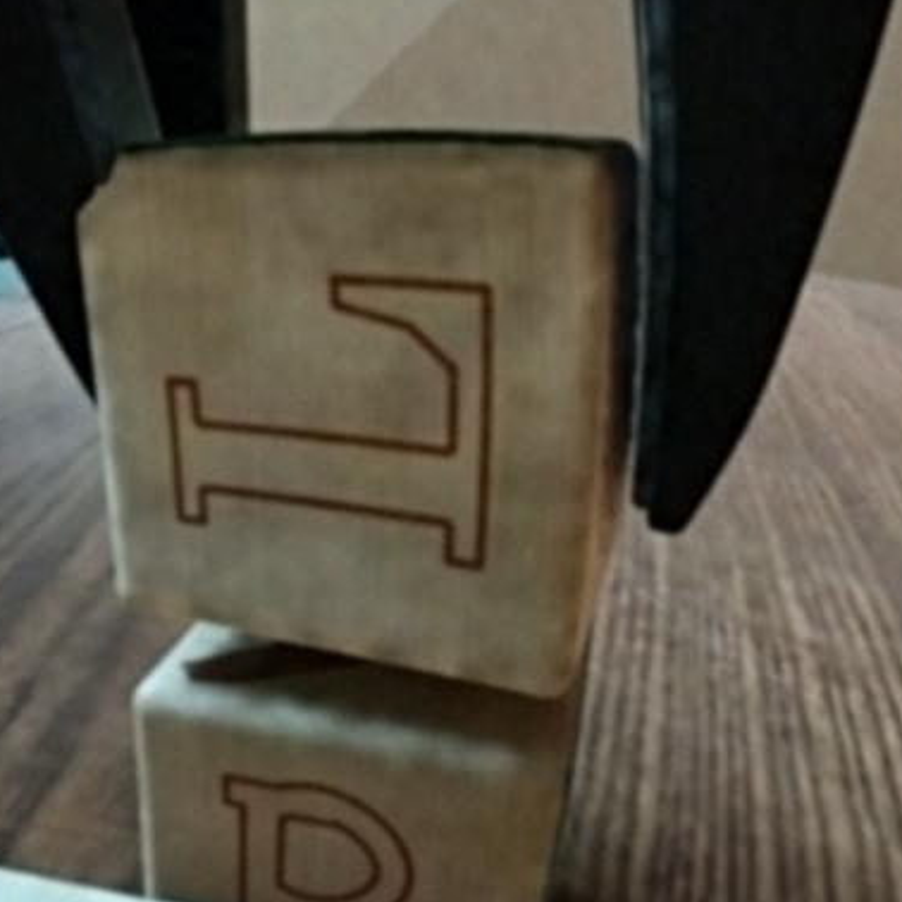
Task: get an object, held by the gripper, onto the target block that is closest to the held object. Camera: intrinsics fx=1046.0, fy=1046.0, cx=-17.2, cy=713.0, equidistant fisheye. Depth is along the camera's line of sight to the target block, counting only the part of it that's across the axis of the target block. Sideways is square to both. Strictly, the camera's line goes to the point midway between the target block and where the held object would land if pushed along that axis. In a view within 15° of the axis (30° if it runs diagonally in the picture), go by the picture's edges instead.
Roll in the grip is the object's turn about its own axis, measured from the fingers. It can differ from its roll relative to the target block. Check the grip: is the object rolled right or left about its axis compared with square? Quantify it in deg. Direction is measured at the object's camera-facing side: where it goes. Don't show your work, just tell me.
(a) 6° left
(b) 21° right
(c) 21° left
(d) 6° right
a
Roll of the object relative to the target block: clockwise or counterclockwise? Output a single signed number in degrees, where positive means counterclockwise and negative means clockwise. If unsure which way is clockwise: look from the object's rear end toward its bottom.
-5
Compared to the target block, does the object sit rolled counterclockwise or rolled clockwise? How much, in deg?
Clockwise, 5°
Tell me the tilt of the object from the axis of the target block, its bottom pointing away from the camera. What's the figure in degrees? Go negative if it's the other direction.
1
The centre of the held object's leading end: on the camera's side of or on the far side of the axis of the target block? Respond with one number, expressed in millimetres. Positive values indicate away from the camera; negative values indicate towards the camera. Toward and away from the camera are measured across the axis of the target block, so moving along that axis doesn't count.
-0.4
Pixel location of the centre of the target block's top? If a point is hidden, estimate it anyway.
(393, 626)
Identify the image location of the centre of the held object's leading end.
(397, 564)
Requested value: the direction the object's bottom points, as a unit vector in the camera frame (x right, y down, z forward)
[0.14, 0.85, 0.51]
